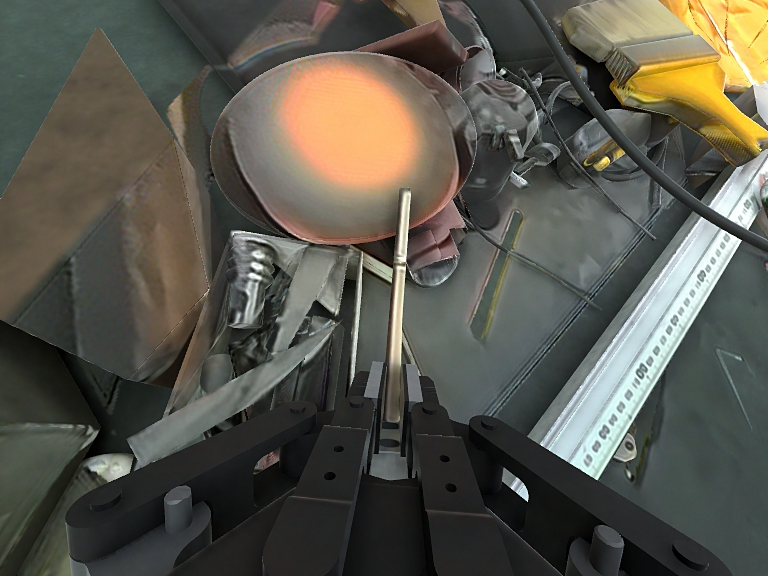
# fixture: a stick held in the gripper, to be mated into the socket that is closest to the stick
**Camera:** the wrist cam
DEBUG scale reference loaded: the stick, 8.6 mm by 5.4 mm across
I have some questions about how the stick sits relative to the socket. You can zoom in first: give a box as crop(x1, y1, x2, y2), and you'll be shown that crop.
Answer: crop(310, 350, 430, 470)
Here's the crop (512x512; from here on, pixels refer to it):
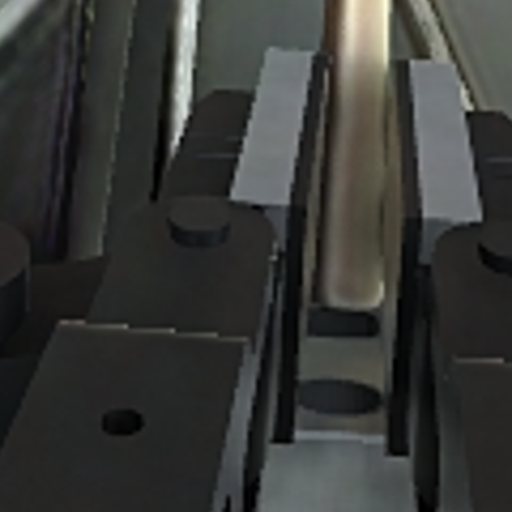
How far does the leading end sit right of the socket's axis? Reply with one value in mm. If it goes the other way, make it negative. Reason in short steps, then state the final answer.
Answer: Leading end at (341, 304), socket at (324, 323)
Gap along the axis ≈ 2.7 mm
Pushed straight in, it lands at (339, 330)
Its miss has a component of 15.3 px right
Scale that way ≈ 9.24 px/mm
Offset = 15.3 / 9.24 = 1.7 mm
Final answer: 1.7
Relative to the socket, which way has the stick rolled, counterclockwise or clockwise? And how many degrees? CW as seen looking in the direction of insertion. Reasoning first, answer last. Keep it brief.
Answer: Across its leading end, its midline runs from (302, 299) to (381, 308)
Matched to the socket, that would run from (301, 301) to (381, 306)
So it's rolled about 12° clockwise
Final answer: Clockwise, 12°
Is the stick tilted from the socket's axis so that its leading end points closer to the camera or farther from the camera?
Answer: Closer
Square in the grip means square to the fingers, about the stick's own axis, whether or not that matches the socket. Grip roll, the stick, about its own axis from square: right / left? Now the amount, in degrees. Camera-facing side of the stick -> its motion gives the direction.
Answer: Left, 7°
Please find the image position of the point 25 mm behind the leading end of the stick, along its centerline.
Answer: (356, 67)
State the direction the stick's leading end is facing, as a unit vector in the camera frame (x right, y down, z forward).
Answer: [-0.07, 0.98, -0.17]
